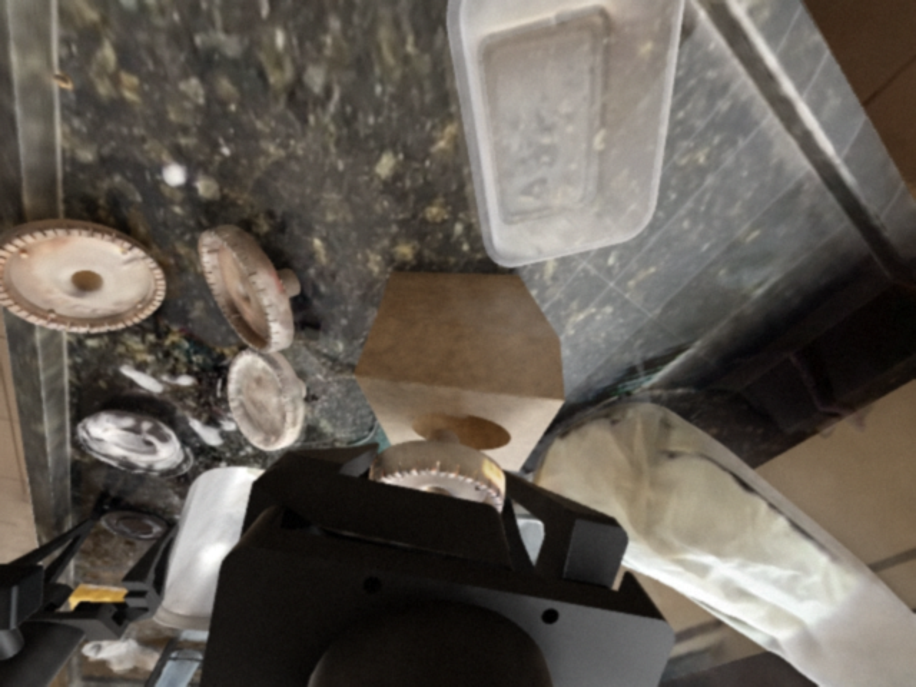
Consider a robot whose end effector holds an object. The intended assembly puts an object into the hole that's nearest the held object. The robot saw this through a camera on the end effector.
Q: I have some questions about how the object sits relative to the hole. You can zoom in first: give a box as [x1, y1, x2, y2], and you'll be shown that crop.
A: [310, 310, 550, 550]
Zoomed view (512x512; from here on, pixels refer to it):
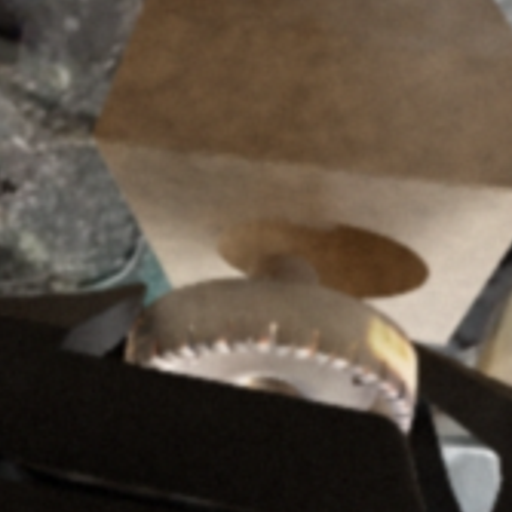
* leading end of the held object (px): (283, 273)
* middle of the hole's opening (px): (321, 263)
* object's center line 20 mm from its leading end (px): (274, 342)
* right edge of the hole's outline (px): (427, 280)
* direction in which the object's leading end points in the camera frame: [0.07, -0.63, 0.77]
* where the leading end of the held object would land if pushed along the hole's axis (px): (286, 252)
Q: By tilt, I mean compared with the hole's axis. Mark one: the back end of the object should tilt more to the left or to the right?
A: left
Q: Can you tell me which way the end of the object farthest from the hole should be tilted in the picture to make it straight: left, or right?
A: Left
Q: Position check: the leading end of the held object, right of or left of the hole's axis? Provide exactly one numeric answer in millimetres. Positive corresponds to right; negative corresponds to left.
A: -10.1
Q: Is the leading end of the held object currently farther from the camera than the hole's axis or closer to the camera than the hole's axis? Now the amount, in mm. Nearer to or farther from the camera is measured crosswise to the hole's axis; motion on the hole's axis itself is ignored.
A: Hard to tell from this view: somewhere between 12.0 mm closer and 1.0 mm closer. I'd look again from closer, or from another side.
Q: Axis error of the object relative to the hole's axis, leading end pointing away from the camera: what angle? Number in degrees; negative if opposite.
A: 15
